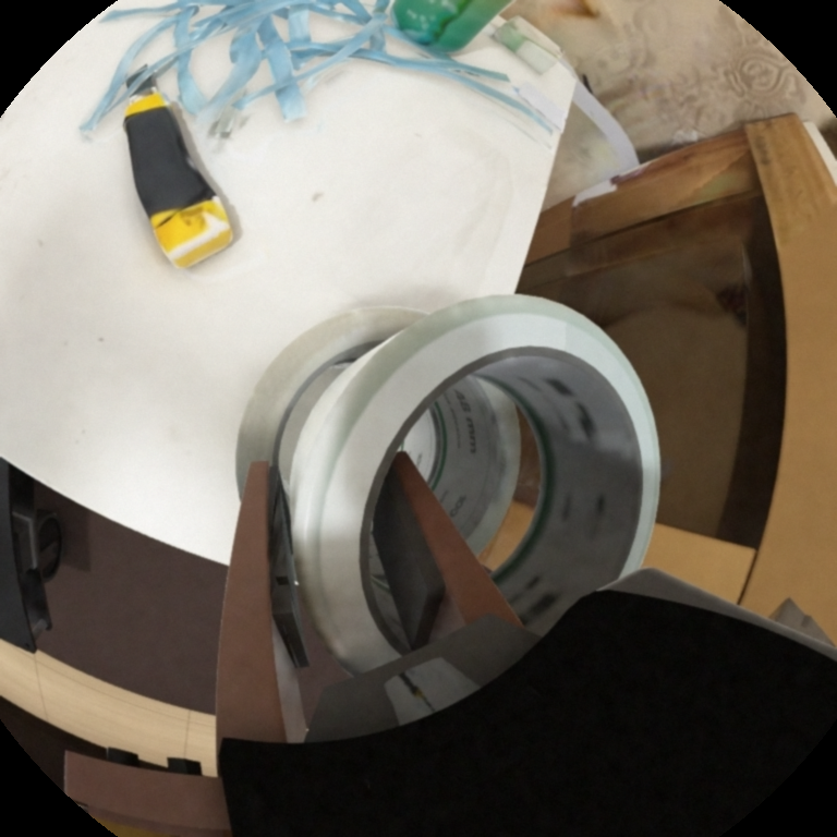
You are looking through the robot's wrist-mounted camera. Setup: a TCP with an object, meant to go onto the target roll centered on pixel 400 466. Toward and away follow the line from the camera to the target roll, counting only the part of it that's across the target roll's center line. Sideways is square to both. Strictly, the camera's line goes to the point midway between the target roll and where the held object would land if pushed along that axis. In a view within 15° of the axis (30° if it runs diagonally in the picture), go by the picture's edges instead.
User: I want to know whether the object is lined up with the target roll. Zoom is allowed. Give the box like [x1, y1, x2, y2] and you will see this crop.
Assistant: [70, 240, 590, 760]
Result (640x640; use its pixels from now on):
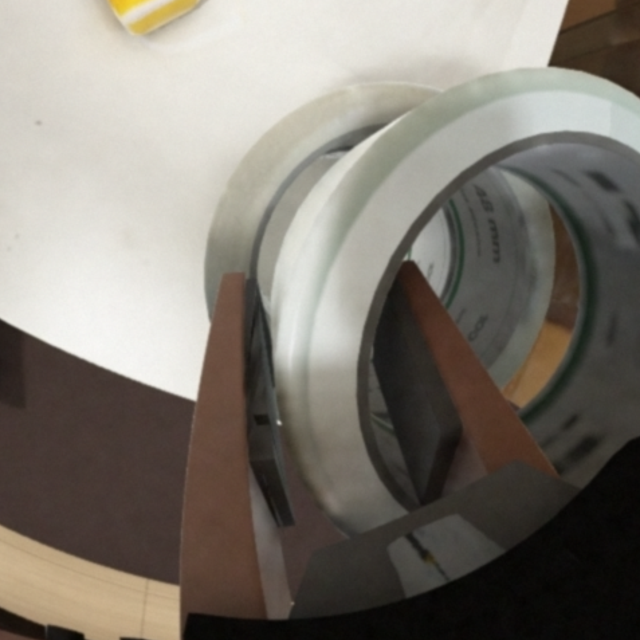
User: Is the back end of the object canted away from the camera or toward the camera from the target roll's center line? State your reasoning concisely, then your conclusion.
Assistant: If it were straight, the object would be seen about 34° from end-on
It's seen about 29° from end-on
Its back end leans 34 - 29 = 5° toward the camera, so its leading end points away from the camera
So: Toward
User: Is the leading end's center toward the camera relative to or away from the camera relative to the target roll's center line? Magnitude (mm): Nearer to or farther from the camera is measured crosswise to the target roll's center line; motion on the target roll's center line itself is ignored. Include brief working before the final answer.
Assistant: Leading end at (469, 308), target roll at (407, 278)
Gap along the axis ≈ 8.8 mm
Pushed straight on, it lands at (454, 301)
Its miss has a component of 51.9 px away from the camera
Scale that way ≈ 3.13 px/mm
Offset = 51.9 / 3.13 = 16.6 mm
So: Away, 16.6 mm
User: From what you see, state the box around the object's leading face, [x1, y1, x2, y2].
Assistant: [271, 114, 609, 474]
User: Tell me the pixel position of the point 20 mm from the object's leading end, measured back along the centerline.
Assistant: (507, 326)
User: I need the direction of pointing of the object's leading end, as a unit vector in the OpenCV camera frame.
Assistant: [-0.36, -0.03, 0.93]
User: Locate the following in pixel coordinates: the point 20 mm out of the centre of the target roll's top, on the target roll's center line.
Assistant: (440, 294)
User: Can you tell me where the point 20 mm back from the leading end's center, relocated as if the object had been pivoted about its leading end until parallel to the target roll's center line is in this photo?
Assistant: (513, 328)
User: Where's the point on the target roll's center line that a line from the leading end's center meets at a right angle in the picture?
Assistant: (420, 285)
